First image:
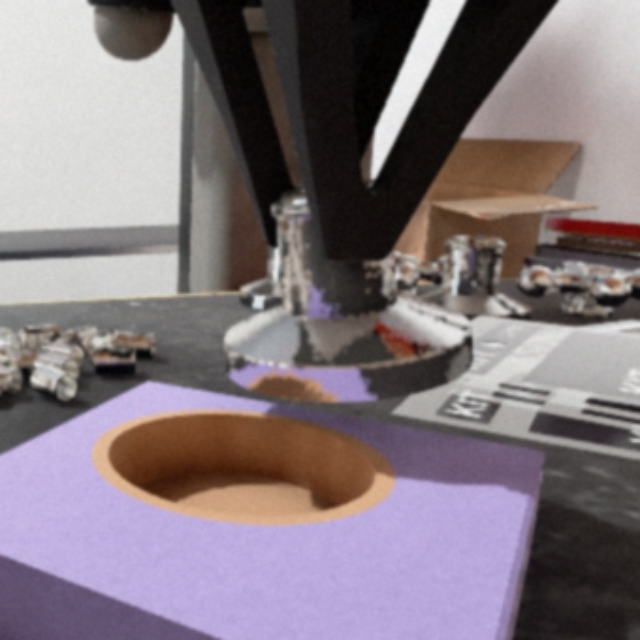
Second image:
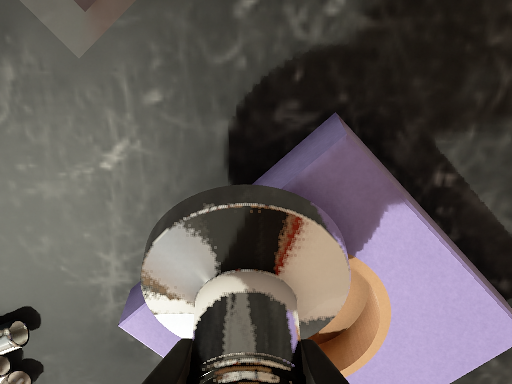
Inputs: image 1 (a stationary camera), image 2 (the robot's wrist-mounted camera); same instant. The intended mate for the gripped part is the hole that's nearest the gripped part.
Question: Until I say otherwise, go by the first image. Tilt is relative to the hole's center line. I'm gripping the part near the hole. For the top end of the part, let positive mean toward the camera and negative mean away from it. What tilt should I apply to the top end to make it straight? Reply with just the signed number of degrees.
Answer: -4

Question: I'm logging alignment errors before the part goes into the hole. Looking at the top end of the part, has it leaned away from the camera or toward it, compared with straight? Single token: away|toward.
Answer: toward

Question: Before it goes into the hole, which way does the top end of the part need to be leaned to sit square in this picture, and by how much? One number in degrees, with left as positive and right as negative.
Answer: -7°

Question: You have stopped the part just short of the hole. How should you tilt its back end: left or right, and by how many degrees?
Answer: Right, 7°

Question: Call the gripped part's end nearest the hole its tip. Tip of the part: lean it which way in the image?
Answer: Left

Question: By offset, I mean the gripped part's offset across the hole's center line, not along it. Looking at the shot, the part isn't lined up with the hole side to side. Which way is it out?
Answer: Right

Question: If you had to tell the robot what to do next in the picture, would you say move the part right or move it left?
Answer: I'd say move it left.

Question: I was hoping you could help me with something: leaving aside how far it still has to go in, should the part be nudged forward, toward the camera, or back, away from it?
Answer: forward

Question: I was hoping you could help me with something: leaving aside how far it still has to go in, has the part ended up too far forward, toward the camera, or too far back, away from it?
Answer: back
